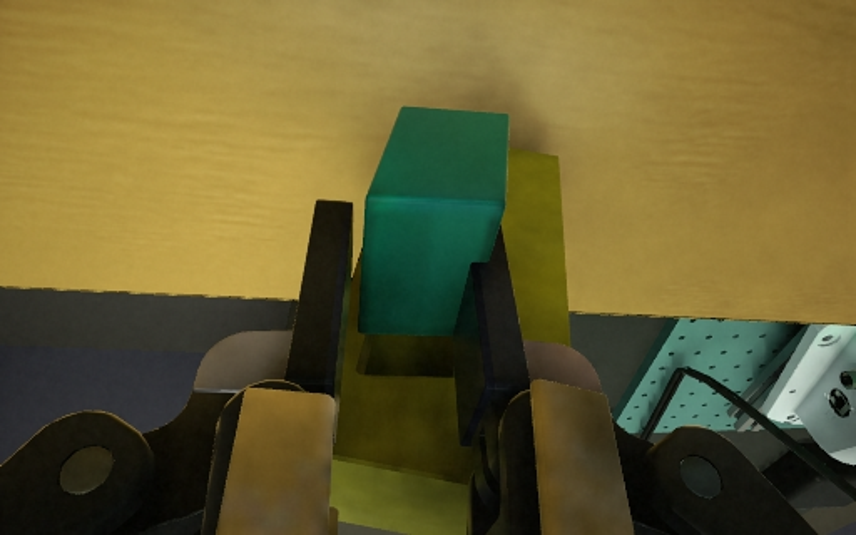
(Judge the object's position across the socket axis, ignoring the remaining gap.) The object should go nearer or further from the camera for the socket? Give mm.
Further, 2.6 mm.
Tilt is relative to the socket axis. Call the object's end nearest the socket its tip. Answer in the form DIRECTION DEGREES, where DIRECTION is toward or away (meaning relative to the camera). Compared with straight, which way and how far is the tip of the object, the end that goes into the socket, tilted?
toward 3
